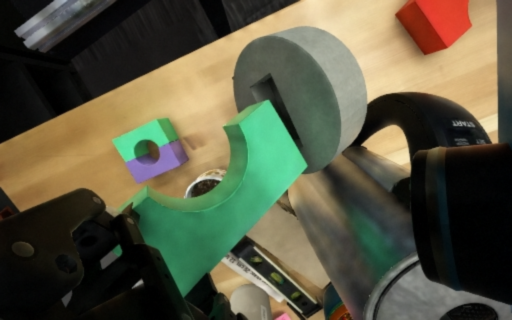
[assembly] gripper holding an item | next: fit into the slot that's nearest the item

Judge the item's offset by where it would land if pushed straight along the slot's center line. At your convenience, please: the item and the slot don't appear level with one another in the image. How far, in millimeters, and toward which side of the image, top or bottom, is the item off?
Toward the bottom, 18 mm

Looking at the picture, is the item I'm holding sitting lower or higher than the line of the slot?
lower

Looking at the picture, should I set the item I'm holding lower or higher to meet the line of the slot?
higher

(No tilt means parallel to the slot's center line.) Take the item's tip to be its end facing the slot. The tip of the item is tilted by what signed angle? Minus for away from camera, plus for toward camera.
+6.5°

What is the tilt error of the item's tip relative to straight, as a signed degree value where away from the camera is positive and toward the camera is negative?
-6.5°

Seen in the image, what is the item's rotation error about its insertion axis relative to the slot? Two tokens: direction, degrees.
clockwise 4.9

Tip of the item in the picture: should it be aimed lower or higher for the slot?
lower

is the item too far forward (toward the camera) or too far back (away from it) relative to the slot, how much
too far forward, 3 mm

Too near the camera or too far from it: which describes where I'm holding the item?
Too near the camera.
